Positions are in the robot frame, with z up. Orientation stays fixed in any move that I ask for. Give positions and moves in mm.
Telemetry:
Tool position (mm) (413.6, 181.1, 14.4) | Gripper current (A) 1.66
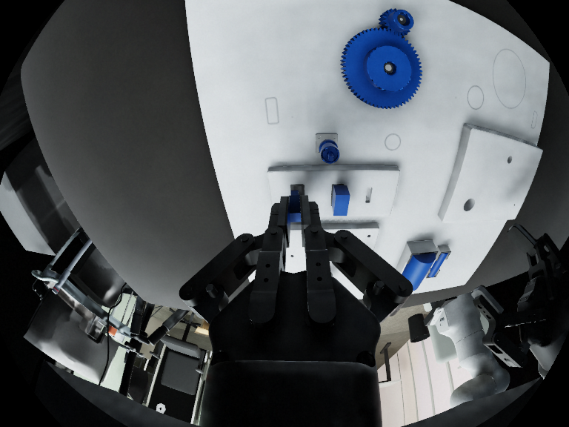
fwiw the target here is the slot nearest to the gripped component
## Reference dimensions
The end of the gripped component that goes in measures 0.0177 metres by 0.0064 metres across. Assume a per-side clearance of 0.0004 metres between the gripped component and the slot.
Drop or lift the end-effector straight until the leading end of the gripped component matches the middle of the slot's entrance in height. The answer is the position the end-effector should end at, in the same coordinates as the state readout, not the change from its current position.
(413.6, 181.1, 12.6)

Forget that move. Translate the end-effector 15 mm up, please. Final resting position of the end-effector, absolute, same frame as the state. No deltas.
(413.6, 181.1, 29.4)
